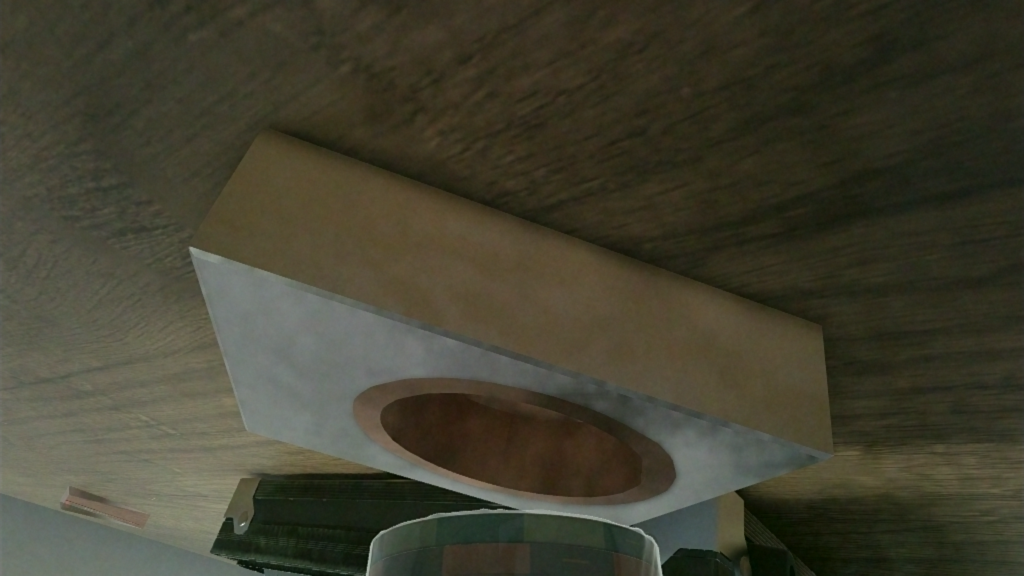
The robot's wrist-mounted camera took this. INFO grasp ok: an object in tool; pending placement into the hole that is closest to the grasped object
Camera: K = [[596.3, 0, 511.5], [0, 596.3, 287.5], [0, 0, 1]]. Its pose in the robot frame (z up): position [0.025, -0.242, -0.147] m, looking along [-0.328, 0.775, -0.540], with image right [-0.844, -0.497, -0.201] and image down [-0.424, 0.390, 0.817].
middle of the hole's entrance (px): (510, 452)
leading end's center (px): (514, 547)
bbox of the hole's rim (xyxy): [380, 392, 645, 497]
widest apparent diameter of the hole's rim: 271 px
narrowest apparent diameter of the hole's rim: 86 px
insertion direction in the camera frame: [0.20, -0.82, 0.54]
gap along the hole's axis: 14 mm
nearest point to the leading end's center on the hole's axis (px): (491, 545)
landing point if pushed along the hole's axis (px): (532, 451)
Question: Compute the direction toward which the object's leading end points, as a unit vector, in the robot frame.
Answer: [0.14, 0.14, -0.98]
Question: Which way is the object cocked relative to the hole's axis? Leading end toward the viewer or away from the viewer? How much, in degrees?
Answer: 3.5° away
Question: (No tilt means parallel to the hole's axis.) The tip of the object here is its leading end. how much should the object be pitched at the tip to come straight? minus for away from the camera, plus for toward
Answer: +3.5°
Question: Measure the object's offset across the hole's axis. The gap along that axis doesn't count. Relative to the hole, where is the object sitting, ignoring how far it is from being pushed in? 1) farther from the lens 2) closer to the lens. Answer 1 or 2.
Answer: 2
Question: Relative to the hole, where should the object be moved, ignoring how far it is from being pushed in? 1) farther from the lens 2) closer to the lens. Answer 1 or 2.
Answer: 1
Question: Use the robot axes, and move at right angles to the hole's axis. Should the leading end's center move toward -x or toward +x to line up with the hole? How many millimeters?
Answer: 2 mm +x
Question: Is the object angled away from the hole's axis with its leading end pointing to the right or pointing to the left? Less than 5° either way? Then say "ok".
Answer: left
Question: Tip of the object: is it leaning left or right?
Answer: Left.
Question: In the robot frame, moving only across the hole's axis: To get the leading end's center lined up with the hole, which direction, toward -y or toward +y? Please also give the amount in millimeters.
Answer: 4 mm +y
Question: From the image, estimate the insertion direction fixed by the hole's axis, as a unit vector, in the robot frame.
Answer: [0.00, 0.00, -1.00]
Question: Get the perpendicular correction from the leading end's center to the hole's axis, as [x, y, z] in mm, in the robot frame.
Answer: [1.6, 4.3, 0.0]
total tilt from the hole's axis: 11.3°
